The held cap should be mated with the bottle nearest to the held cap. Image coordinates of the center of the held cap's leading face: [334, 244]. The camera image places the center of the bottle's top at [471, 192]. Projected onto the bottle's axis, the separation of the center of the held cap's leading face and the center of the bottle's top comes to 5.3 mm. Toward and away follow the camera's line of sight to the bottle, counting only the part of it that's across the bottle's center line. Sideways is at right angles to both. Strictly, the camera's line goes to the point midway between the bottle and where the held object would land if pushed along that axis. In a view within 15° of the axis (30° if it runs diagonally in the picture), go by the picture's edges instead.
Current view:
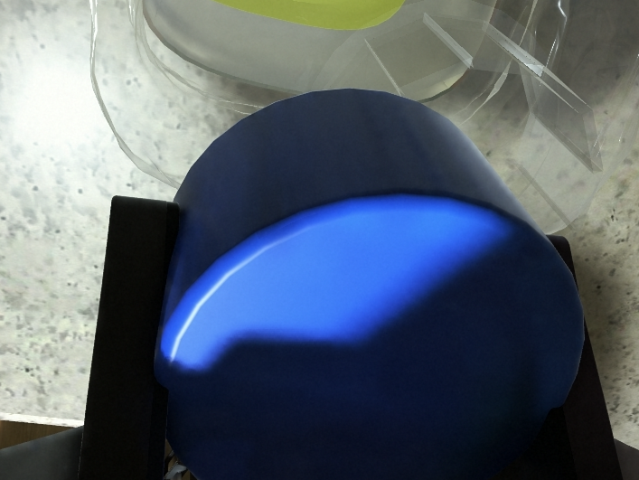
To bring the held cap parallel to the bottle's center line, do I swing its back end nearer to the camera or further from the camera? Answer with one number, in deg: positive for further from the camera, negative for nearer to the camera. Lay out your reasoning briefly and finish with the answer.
If it were straight, the held cap would be seen about 33° from end-on
It's seen about 34° from end-on
Its back end leans 34 - 33 = 1° further from the camera, so its leading end points nearer to the camera
=> -1
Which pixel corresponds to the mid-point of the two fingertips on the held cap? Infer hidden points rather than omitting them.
[336, 244]
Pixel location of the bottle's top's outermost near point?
[423, 74]
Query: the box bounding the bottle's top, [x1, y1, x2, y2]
[337, 59, 602, 302]
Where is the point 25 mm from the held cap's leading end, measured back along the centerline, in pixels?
[377, 382]
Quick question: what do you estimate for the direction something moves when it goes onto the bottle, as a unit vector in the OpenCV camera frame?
[-0.13, -0.52, 0.84]
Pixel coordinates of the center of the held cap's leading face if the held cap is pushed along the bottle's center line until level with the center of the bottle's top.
[328, 224]
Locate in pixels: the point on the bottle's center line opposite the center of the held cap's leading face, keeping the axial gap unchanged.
[484, 211]
